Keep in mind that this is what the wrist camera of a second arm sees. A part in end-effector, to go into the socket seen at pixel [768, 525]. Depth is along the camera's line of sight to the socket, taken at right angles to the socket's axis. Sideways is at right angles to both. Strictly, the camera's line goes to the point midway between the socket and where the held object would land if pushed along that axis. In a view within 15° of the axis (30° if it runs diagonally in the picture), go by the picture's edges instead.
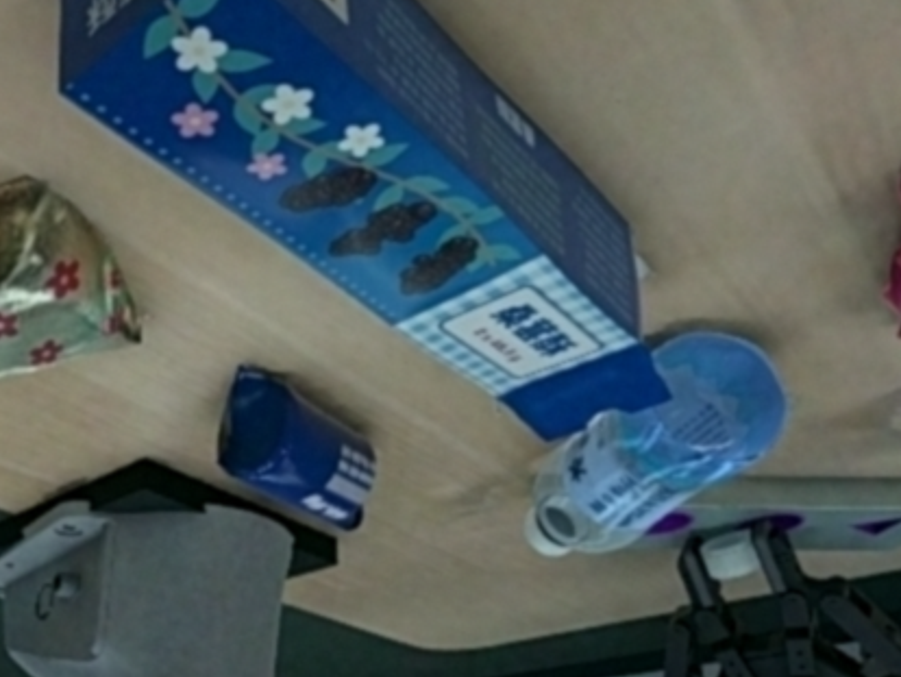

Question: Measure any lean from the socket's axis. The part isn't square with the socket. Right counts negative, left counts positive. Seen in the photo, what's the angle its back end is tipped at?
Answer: -8°
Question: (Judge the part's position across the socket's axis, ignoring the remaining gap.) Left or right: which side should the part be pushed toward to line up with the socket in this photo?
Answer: right
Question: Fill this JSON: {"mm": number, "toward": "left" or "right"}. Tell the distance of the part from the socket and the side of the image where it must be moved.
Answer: {"mm": 21.4, "toward": "right"}
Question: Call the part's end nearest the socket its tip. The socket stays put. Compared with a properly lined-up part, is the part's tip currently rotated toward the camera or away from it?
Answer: The tip is rotated 34° toward the camera.
